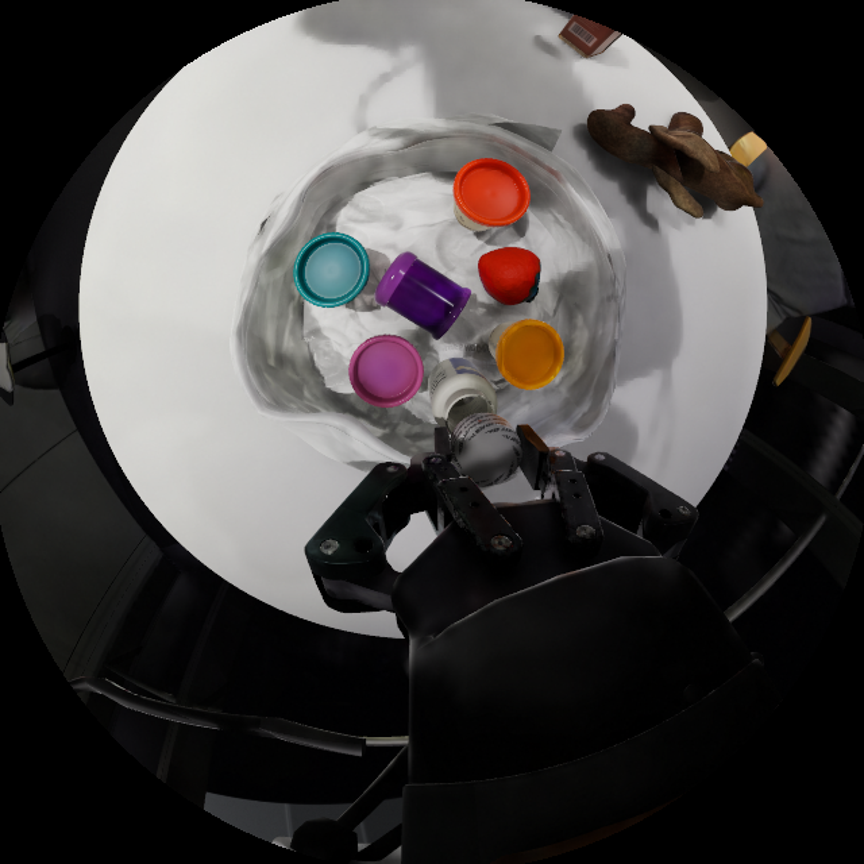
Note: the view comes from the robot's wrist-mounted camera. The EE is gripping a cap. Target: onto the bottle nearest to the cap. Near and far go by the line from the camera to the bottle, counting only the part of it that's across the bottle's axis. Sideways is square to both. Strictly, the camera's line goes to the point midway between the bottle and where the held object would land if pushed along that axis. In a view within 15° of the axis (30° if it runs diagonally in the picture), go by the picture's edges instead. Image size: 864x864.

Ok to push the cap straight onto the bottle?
No. Swing the cap's tail end 2° right, pivoting on its leading end. Move the cap 7 mm towards the camera. Then push it straight on.
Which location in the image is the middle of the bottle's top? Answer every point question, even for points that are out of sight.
(471, 419)
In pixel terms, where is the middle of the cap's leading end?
(481, 441)
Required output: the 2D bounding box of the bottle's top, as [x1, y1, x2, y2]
[444, 394, 496, 442]
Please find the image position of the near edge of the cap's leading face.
(469, 415)
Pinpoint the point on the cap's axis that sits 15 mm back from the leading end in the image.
(486, 455)
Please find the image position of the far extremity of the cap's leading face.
(492, 465)
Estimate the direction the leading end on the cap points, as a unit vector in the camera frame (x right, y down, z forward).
[-0.03, -0.45, 0.89]
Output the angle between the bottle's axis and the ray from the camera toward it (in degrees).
26°
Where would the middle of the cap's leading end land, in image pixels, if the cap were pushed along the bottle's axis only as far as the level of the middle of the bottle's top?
(475, 427)
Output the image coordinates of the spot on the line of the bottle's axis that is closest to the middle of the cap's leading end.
(477, 432)
